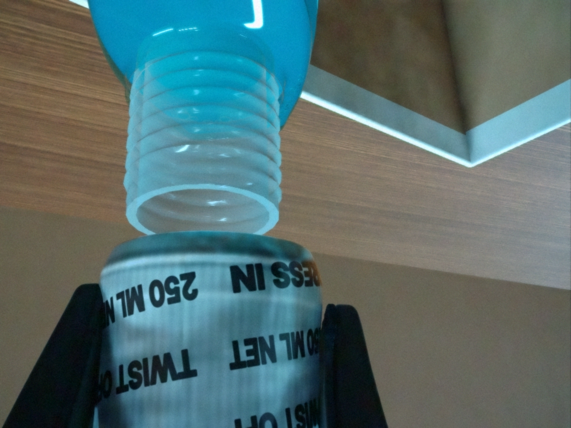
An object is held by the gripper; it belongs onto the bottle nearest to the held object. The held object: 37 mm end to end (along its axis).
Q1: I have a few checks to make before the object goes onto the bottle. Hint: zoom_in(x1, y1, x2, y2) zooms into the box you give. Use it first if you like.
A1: zoom_in(10, 78, 360, 428)
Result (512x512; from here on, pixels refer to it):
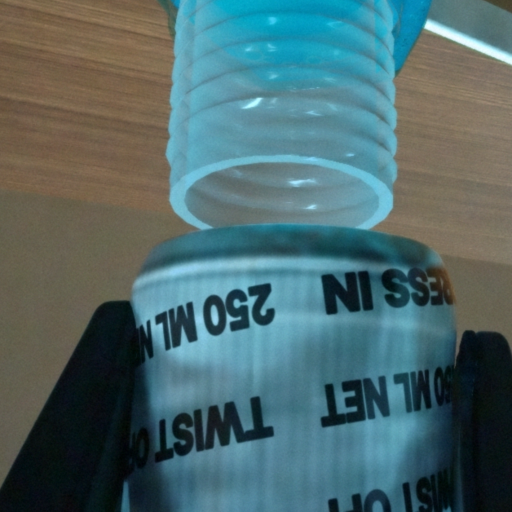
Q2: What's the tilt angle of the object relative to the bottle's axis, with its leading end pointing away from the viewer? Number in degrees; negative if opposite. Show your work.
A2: Leading end at (297, 258)
20 mm back along its center line: (292, 456)
If it were straight, that would be at (295, 453)
The difference has a component of 4.8 px away from the viewer
At about 1.76 px/mm, that's 4.8 / 1.76 = 2.7 mm
Its tail end leans asin(2.7 / 20) = 8° that way, so its leading end points toward the viewer
Answer: -8
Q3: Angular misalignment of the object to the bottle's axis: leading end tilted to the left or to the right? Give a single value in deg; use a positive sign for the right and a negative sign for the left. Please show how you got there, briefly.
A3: Leading end at (297, 258)
20 mm back along its center line: (292, 456)
If it were straight, that would be at (295, 453)
The difference has a component of 3.1 px to the left
At about 10.32 px/mm, that's 3.1 / 10.32 = 0.3 mm
Its tail end leans asin(0.3 / 20) = 1° that way, so its leading end points to the right
Answer: 1
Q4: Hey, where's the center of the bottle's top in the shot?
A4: (282, 204)
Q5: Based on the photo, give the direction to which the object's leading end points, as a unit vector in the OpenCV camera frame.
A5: [0.00, -0.96, 0.28]
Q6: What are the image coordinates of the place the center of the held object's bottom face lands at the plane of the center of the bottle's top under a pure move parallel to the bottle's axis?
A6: (297, 205)
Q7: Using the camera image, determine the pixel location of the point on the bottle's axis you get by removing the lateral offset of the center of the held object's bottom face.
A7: (282, 257)
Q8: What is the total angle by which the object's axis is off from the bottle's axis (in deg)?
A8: 8
